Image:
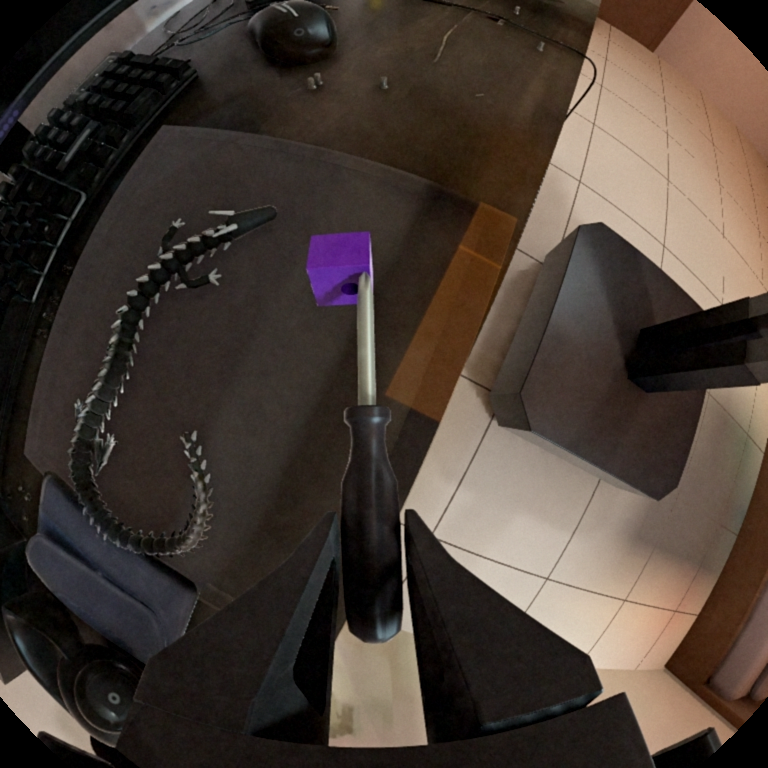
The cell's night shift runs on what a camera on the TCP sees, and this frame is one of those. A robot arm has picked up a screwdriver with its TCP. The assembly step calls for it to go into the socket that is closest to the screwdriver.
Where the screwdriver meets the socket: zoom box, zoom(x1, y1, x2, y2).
zoom(300, 240, 440, 380)
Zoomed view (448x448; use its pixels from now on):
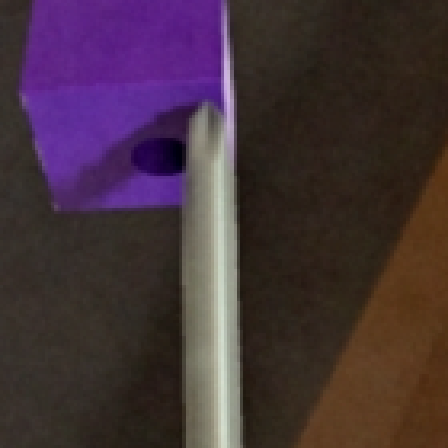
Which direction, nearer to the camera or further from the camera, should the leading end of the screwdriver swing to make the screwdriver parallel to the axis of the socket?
Further
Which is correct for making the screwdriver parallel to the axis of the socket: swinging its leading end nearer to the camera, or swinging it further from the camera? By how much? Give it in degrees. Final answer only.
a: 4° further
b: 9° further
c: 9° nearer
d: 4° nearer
b
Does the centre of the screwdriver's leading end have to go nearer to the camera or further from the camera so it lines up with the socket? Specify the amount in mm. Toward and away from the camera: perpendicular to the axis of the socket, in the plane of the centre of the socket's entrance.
10.2 mm further
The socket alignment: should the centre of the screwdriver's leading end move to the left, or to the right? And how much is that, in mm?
5.5 mm left
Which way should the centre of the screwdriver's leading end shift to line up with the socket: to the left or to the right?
Left
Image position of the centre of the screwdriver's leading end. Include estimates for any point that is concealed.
[207, 104]
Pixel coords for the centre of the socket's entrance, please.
[161, 157]
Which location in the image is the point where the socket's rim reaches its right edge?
[192, 157]
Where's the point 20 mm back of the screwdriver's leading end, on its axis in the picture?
[209, 254]
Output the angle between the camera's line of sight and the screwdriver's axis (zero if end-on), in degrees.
56
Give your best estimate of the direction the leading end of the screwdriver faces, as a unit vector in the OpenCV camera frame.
[-0.03, -0.97, 0.26]
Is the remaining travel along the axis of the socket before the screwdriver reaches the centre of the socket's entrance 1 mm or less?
Yes
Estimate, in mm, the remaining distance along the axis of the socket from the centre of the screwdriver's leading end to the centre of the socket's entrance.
0.2 mm
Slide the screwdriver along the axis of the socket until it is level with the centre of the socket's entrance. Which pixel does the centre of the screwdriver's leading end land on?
[207, 103]
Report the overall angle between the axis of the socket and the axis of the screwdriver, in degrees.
9
